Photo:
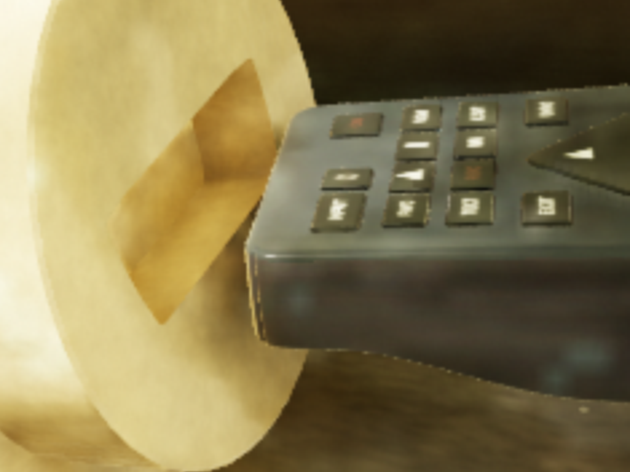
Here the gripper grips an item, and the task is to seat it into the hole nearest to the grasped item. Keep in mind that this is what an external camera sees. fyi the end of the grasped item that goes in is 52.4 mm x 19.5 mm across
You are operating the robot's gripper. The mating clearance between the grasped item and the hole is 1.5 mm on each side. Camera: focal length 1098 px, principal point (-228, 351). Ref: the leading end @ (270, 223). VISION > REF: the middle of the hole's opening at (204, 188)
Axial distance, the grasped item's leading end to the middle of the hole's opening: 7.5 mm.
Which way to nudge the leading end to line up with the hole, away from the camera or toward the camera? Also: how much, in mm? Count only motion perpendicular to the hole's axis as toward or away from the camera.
Toward, 6 mm
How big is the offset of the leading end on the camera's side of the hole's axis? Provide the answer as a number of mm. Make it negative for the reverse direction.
-6
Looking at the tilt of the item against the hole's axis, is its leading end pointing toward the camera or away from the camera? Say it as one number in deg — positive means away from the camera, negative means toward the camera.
-15.8
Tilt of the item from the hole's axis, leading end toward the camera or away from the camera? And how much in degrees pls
Toward, 15.8°
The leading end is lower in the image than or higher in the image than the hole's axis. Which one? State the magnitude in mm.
Lower, 7 mm
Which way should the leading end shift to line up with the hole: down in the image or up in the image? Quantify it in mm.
Up, 7 mm
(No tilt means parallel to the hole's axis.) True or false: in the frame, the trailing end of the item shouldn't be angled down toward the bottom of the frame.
True
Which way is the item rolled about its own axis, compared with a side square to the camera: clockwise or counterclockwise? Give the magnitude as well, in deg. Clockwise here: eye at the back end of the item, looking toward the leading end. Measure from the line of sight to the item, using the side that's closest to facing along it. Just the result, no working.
Counterclockwise, 28.7°
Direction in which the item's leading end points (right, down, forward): [-0.83, -0.04, 0.56]
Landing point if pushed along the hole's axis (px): (225, 228)
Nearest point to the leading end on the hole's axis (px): (249, 182)
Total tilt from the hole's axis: 16.5°
